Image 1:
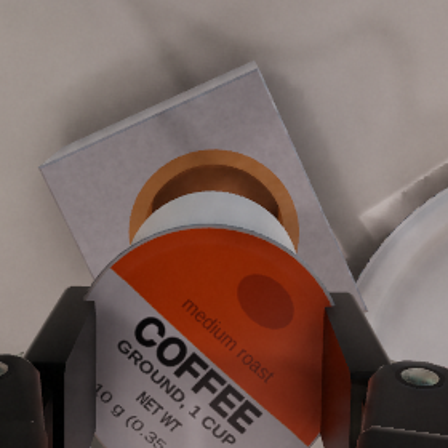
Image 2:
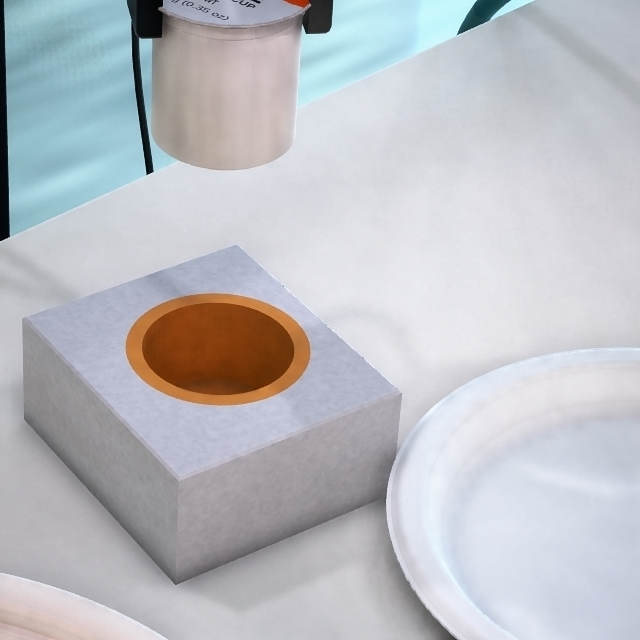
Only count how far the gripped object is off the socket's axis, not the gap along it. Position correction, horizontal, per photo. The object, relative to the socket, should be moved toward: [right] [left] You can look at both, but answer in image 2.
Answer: Right
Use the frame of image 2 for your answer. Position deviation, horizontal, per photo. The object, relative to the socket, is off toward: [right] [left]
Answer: Left
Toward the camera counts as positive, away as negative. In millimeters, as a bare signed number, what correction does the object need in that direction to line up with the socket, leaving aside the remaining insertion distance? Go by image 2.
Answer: 8.5
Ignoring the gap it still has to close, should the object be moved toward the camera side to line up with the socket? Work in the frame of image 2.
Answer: Yes
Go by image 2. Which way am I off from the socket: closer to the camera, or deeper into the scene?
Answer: Deeper into the scene.
